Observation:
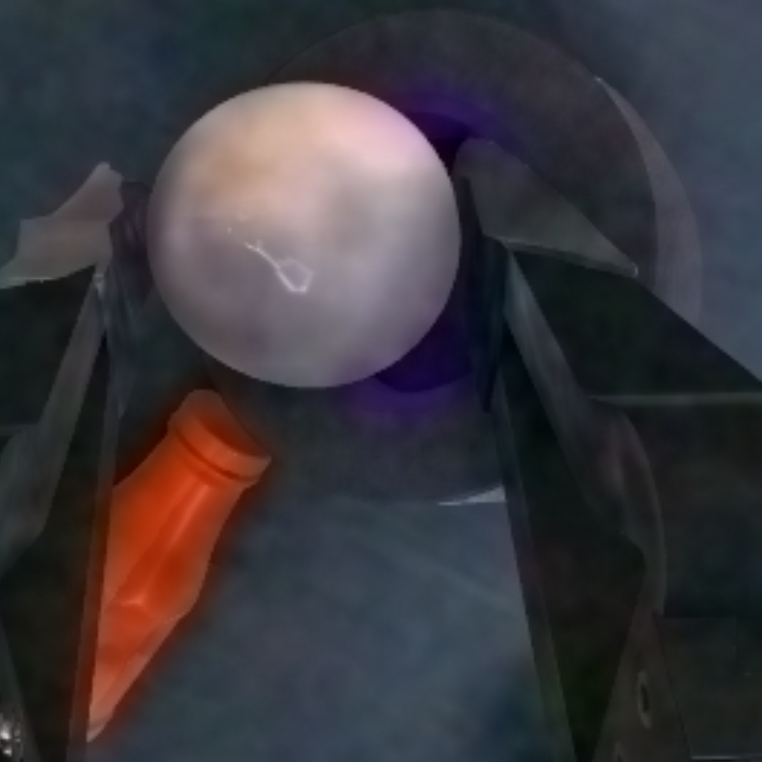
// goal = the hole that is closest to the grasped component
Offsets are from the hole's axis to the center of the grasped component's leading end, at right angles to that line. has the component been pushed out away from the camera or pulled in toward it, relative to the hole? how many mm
pushed out away from the camera, 4.1 mm
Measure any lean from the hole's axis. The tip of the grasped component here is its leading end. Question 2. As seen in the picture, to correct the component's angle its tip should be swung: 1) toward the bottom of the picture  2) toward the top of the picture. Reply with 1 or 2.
1
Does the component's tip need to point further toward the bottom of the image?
Yes
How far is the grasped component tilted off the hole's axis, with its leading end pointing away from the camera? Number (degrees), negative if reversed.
9
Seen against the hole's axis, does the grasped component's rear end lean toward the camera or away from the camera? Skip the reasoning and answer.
toward
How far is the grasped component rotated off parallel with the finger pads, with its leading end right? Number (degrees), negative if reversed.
20
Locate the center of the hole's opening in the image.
(401, 250)
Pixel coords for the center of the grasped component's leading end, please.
(315, 235)
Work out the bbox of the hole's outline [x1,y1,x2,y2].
[275, 111, 538, 393]
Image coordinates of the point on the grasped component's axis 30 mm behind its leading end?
(230, 216)
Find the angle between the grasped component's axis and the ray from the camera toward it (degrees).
18 deg
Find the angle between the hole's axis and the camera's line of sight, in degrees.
24 deg
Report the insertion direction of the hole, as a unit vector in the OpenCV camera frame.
[0.44, 0.14, 0.89]
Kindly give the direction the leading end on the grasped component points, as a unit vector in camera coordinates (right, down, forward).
[0.31, 0.06, 0.95]
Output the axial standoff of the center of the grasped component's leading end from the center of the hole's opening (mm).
18.3 mm
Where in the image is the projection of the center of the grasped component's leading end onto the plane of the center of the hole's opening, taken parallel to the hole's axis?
(370, 255)
